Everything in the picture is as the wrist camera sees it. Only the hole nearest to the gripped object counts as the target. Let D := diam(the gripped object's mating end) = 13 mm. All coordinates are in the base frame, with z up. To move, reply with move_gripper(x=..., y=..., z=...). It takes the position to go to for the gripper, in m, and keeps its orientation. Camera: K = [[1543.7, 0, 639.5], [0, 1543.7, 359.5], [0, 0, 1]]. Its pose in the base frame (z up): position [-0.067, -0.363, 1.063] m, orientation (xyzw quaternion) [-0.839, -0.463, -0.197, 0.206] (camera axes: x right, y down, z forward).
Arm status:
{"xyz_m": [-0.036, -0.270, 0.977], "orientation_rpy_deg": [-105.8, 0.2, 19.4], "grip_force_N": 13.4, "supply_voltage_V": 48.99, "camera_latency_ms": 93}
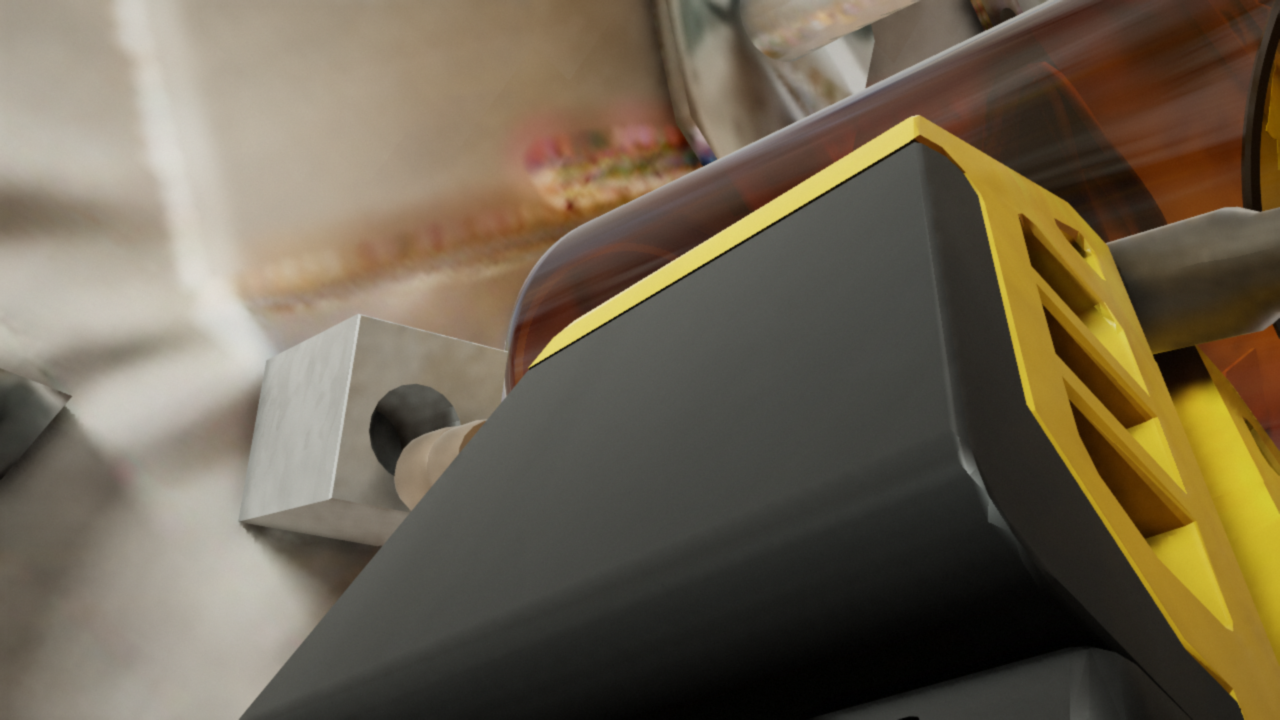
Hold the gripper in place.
move_gripper(x=-0.036, y=-0.270, z=0.977)
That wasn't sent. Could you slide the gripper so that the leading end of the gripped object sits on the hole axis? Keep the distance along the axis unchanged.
move_gripper(x=-0.042, y=-0.266, z=0.977)
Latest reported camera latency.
93 ms
